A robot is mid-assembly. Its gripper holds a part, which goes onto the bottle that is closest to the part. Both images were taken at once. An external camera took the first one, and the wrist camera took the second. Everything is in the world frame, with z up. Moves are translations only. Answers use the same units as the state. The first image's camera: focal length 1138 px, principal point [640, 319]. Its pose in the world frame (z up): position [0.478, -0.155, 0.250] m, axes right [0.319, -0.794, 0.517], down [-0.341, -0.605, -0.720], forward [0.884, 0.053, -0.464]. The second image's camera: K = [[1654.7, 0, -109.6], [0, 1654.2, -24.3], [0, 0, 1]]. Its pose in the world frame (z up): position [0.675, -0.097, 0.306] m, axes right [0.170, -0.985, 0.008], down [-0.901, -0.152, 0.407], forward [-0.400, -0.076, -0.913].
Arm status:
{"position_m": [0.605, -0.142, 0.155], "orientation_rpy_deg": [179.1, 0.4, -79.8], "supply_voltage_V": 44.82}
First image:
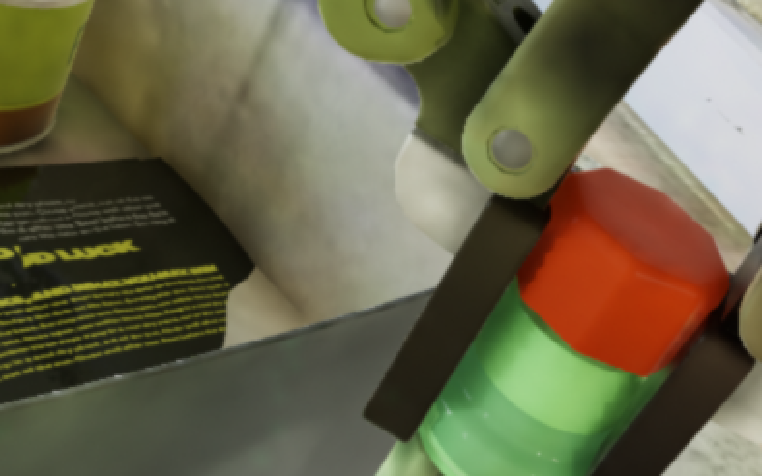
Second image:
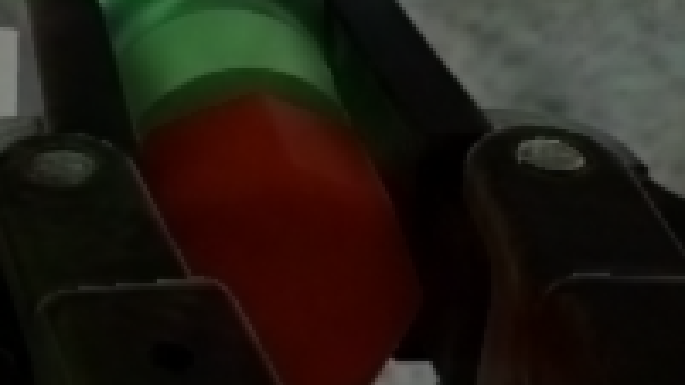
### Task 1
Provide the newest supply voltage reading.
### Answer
44.82 V
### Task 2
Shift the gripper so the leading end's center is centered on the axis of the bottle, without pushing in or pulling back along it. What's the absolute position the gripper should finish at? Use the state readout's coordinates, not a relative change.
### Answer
[0.607, -0.141, 0.155]
